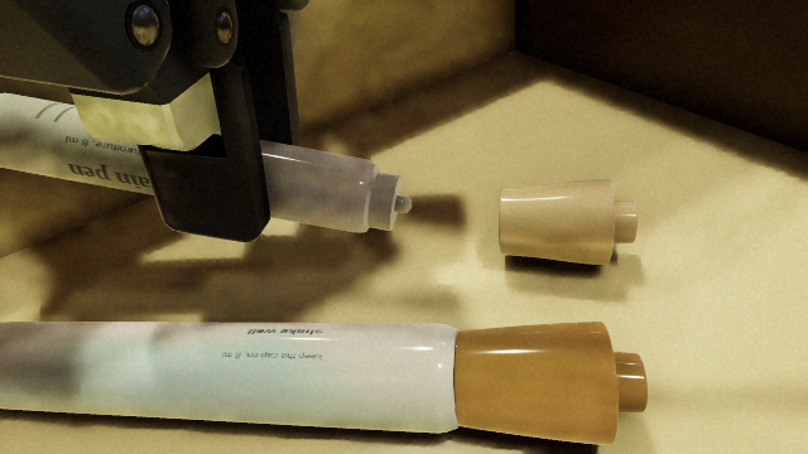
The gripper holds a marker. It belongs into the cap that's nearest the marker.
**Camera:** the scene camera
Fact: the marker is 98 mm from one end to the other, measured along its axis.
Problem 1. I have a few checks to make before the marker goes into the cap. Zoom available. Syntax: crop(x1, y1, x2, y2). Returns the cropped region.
crop(200, 0, 610, 410)
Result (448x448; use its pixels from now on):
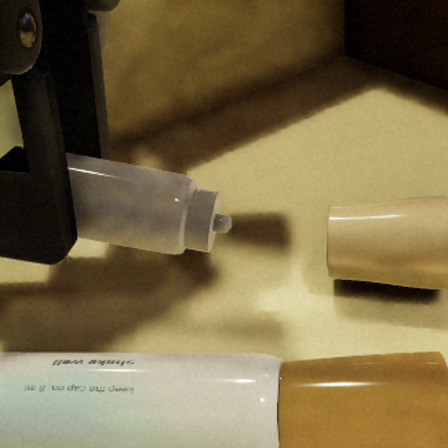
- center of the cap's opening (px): [329, 241]
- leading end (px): [232, 225]
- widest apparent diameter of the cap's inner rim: 65 px
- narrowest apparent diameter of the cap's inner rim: 4 px
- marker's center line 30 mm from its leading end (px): [88, 198]
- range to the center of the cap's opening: 11.1 cm
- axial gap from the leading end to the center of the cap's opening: 19 mm
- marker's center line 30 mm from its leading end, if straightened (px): [94, 225]
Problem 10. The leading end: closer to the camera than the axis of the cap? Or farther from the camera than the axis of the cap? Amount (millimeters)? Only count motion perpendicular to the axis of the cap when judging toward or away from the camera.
Unclear from this view: probably between 8 mm closer and 13 mm farther. A closer look or another angle would help.
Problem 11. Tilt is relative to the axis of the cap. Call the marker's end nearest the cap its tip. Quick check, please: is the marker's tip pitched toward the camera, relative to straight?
No
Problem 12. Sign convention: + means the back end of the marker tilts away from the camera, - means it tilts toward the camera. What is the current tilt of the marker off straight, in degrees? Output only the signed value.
-8
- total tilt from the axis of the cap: 13 degrees
